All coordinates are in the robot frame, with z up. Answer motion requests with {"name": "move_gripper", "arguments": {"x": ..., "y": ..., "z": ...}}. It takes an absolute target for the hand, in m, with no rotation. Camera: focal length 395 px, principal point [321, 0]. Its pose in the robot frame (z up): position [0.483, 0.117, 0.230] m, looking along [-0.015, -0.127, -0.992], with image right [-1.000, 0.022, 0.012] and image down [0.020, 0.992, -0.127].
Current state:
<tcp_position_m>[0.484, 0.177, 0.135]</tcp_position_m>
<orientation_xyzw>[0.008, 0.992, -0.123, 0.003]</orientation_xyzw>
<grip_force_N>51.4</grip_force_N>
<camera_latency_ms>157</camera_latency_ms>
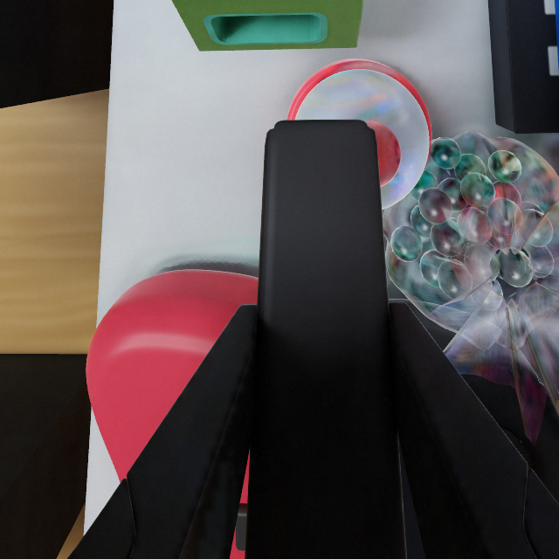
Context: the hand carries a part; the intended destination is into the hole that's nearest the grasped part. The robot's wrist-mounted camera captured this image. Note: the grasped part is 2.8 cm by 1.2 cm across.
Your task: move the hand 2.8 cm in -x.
{"name": "move_gripper", "arguments": {"x": 0.456, "y": 0.177, "z": 0.135}}
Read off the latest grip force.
51.4 N
